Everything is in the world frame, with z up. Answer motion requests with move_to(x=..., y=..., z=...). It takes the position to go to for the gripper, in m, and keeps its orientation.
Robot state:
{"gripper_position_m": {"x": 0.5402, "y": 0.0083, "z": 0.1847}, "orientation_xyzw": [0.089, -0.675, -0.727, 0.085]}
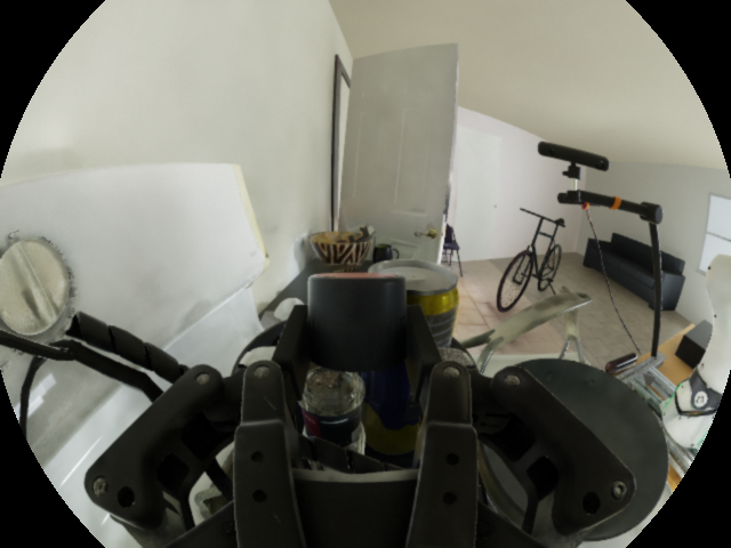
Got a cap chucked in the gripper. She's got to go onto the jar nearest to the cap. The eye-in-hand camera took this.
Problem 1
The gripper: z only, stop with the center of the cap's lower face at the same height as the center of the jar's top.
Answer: move_to(x=0.5402, y=0.0083, z=0.1577)
